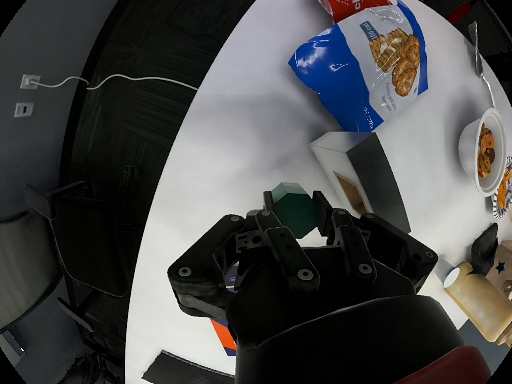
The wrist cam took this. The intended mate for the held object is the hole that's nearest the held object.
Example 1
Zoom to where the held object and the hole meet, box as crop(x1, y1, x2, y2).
crop(250, 110, 420, 280)
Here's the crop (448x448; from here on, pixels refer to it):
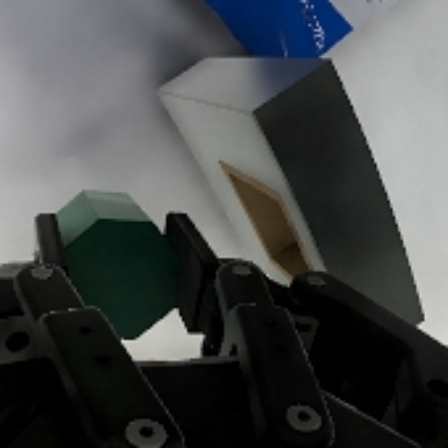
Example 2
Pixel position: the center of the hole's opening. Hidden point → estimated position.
(274, 234)
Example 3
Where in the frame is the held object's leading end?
(153, 223)
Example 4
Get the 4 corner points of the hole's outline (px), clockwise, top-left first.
(227, 171), (277, 201), (323, 304), (271, 258)
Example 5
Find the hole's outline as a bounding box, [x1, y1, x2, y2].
[227, 171, 323, 304]
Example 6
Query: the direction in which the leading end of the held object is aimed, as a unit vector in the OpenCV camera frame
[0.75, -0.64, -0.17]
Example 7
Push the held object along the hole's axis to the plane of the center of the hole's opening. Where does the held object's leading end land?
(245, 162)
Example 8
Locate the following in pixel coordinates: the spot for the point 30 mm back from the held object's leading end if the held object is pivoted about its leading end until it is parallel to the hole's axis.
(73, 273)
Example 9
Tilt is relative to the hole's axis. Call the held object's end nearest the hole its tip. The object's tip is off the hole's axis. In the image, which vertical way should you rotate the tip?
Down
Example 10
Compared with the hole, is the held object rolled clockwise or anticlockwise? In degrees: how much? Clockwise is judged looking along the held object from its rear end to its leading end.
anticlockwise, 0.5 degrees
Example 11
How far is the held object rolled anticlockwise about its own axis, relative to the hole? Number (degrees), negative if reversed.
+0.5
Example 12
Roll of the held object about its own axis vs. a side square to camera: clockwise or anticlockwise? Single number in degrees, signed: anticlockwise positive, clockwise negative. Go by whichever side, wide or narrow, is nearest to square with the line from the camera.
-20.8
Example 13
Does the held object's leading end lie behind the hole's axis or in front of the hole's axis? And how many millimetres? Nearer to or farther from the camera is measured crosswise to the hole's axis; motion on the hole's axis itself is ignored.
Hard to tell from this view: somewhere between 29 mm in front and 11 mm in front. A closer look or another angle would help.
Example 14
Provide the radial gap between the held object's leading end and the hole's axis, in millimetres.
33 mm
